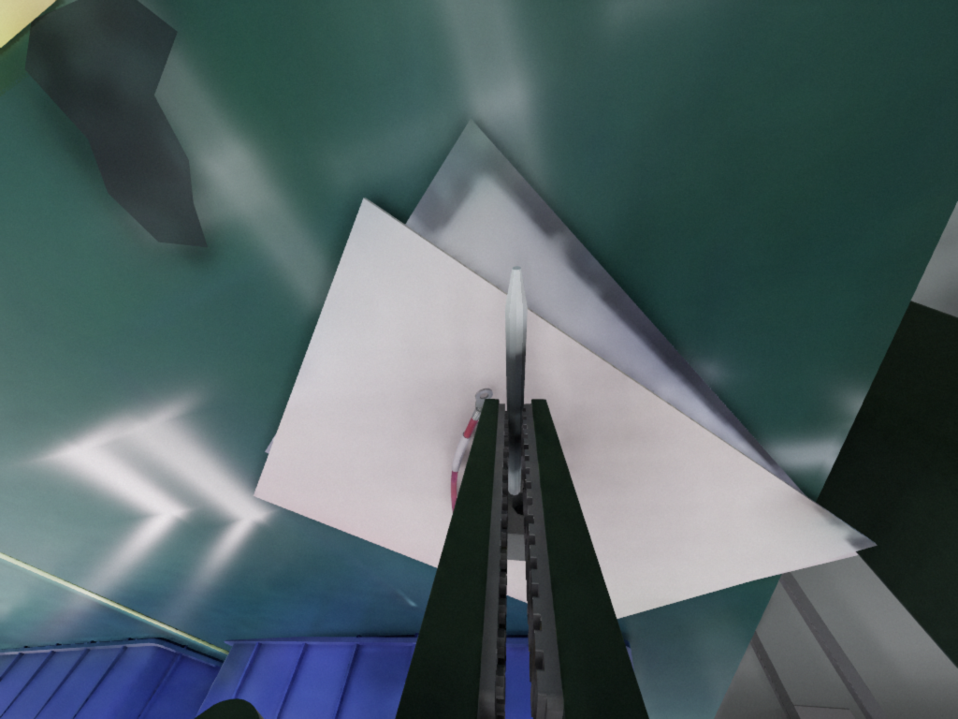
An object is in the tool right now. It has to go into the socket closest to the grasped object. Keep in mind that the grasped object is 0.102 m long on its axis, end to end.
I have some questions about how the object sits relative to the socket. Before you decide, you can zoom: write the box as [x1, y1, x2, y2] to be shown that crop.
[460, 430, 560, 530]
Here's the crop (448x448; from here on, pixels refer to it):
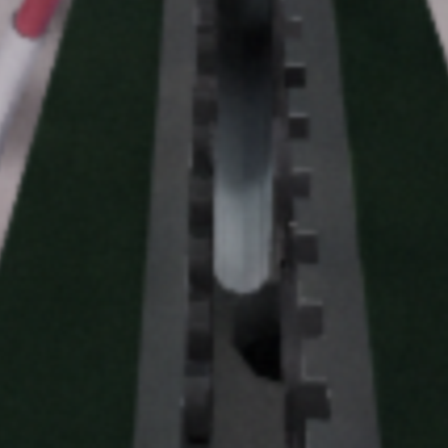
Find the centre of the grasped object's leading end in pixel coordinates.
[241, 270]
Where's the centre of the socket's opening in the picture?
[288, 331]
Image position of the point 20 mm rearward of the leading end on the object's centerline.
[242, 163]
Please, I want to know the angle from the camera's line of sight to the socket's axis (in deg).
31
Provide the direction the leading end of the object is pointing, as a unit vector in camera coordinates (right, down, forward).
[0.07, 0.76, 0.65]
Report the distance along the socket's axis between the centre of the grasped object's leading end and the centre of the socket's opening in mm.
9 mm
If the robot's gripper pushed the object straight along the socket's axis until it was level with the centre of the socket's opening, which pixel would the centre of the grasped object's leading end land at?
[239, 323]
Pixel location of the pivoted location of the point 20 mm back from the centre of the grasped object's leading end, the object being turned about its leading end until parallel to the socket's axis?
[246, 138]
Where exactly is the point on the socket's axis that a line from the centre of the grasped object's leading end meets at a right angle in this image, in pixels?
[292, 278]
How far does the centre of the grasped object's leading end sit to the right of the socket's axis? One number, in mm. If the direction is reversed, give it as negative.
-5
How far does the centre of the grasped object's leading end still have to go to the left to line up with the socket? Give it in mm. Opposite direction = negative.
-5
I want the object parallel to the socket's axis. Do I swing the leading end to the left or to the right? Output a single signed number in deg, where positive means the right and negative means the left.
-1
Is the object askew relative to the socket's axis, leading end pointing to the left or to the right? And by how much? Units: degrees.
1 degree right
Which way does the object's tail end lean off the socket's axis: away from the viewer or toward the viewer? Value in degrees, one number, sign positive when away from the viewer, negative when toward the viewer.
-7
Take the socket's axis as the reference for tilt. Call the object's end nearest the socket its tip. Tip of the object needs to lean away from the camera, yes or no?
No
